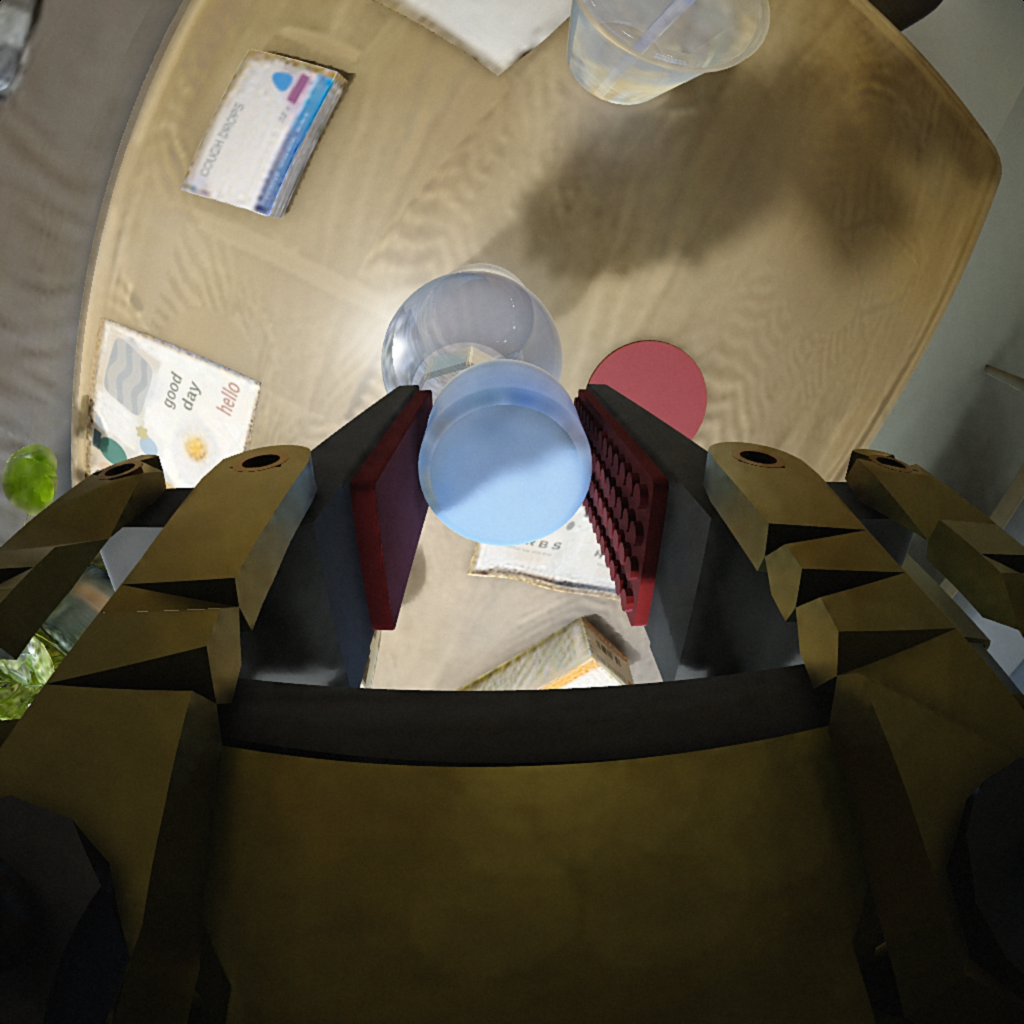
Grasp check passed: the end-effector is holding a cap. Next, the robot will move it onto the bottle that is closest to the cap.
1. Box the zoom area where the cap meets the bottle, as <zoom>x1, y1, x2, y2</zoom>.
<zoom>280, 210, 660, 590</zoom>
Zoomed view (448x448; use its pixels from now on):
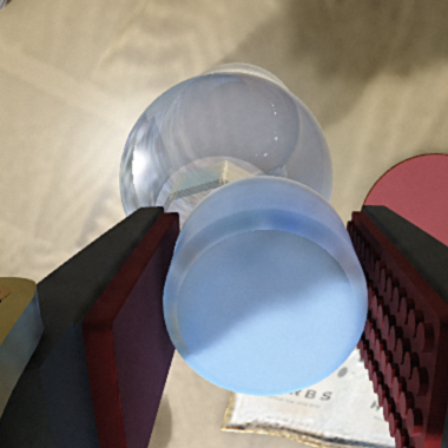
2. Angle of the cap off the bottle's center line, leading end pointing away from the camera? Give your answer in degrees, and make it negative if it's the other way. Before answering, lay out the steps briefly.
If it were straight, the cap would be seen about 20° from end-on
It's seen about 21° from end-on
Its rear end leans 21 - 20 = 1° farther from the camera, so its leading end points closer to the camera
Answer: -1
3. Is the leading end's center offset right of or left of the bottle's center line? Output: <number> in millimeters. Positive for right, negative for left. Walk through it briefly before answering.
Leading end at [263, 260], bottle at [214, 247]
Gap along the axis ≈ 4.3 mm
Pushed straight on, it lands at [262, 252]
Its miss has a component of 48.3 px right
Scale that way ≈ 5.33 px/mm
Offset = 48.3 / 5.33 = 9.1 mm
Answer: +9.1
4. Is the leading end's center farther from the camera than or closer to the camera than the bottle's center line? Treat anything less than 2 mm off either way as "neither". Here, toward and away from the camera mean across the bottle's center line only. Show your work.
Leading end at [263, 260], bottle at [214, 247]
Gap along the axis ≈ 4.3 mm
Pushed straight on, it lands at [262, 252]
Its miss has a component of 2.9 px farther from the camera
Scale that way ≈ 5.02 px/mm
Offset = 2.9 / 5.02 = 0.6 mm
Answer: neither
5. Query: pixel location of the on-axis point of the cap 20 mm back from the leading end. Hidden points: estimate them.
[265, 307]
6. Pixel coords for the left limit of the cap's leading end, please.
[175, 256]
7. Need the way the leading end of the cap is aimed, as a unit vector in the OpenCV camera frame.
[-0.03, -0.50, 0.86]
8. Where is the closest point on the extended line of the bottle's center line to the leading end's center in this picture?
[213, 255]
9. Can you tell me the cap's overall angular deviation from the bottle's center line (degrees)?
1°
